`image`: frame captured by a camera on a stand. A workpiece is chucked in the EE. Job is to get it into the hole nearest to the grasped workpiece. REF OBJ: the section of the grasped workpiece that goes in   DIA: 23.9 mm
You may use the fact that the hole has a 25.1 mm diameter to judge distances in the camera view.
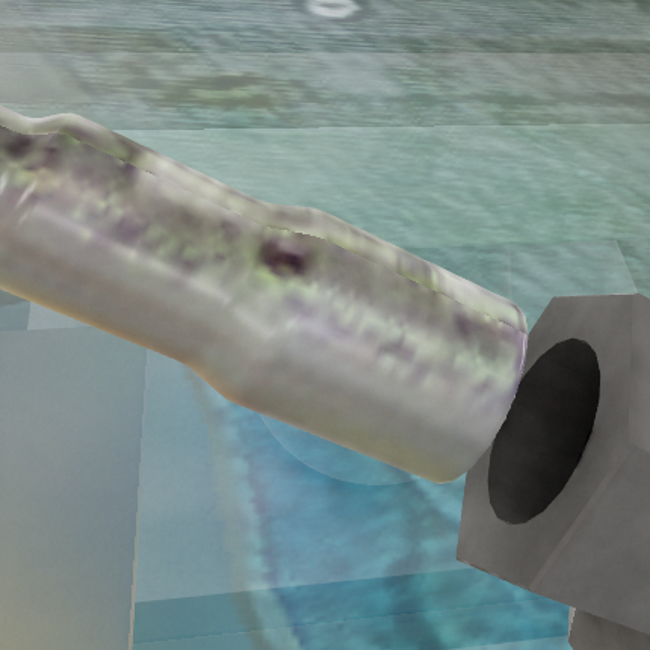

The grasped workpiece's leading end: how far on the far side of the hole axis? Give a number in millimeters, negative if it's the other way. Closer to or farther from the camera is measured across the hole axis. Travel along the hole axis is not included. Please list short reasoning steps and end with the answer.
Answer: Leading end at (476, 392), hole at (541, 429)
Gap along the axis ≈ 11.1 mm
Pushed straight in, it lands at (549, 424)
Its miss has a component of 5.5 px closer to the camera
Scale that way ≈ 3.53 px/mm
Offset = 5.5 / 3.53 = 1.6 mm
Final answer: -1.6
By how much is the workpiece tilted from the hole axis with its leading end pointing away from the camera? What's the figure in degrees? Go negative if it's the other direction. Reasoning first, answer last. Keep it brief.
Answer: If it were straight, the workpiece would be seen about 67° from end-on
It's seen about 67° from end-on
Its tail end leans 67 - 67 = 0°
Final answer: 0
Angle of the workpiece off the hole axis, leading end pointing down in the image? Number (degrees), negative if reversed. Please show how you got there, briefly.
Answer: Leading end at (476, 392)
50 mm back along its center line: (87, 219)
If it were straight, that would be at (85, 223)
The difference has a component of 4.2 px up in the image
At about 9.4 px/mm, that's 4.2 / 9.4 = 0.4 mm
Its tail end leans asin(0.4 / 50) = 0° that way
Final answer: 0
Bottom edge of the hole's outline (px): (502, 522)
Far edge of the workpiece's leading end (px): (444, 378)
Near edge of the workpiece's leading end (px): (514, 408)
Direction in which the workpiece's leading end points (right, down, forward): [0.81, 0.43, 0.40]
